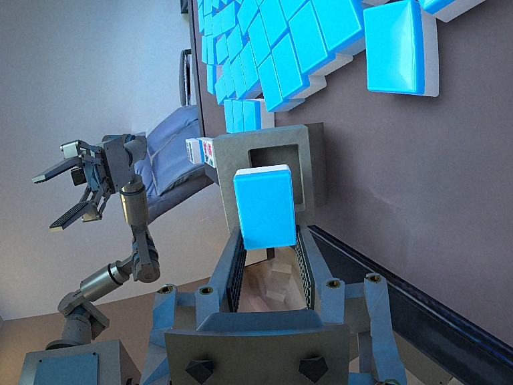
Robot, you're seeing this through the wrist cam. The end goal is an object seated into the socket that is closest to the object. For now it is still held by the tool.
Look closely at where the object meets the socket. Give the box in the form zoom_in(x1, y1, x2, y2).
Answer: zoom_in(190, 120, 350, 280)
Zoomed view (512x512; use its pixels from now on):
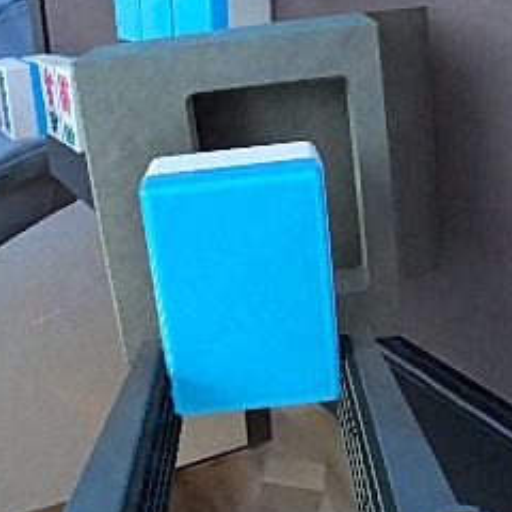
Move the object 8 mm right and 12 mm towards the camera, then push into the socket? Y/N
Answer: Yes. It's already straight, so go ahead.
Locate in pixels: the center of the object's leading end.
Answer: (244, 259)
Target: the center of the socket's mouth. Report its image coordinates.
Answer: (280, 195)
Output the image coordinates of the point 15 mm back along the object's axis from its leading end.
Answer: (244, 282)
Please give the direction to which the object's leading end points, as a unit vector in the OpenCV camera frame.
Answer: [0.03, -0.29, 0.96]
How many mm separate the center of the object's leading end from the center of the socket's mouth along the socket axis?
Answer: 10 mm
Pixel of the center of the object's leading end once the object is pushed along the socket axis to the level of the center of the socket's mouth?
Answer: (245, 244)
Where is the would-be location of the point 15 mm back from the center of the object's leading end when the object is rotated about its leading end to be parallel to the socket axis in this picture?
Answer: (242, 284)
